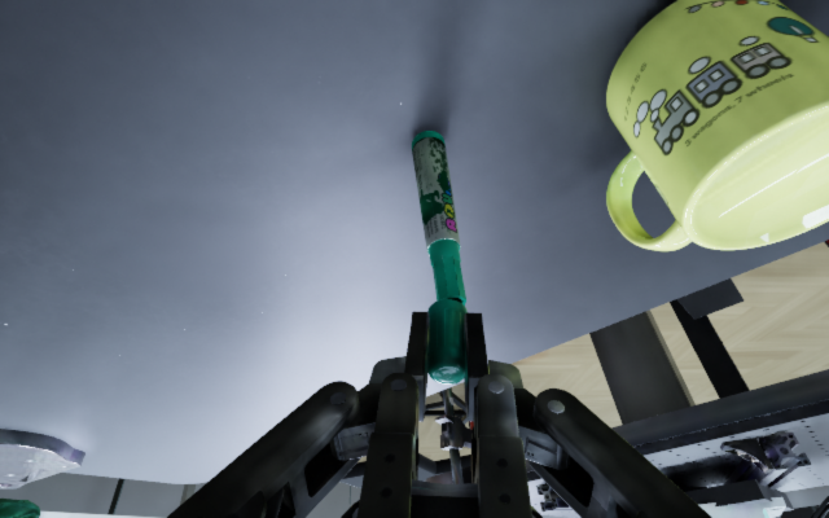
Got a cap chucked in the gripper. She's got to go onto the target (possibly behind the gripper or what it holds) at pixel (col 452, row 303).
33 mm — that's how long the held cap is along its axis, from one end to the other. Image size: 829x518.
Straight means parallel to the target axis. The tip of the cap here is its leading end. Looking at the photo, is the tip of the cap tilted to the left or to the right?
To the right.
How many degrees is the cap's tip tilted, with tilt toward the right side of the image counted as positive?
5°
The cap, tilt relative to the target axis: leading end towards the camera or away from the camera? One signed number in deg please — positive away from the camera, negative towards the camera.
16
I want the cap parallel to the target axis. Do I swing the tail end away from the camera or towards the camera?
away
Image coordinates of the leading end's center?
(447, 313)
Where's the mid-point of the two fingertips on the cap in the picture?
(448, 331)
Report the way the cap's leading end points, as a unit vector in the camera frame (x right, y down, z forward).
[0.06, -0.59, 0.80]
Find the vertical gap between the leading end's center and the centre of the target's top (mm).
5.1 mm
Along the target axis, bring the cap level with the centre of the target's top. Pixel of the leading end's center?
(446, 303)
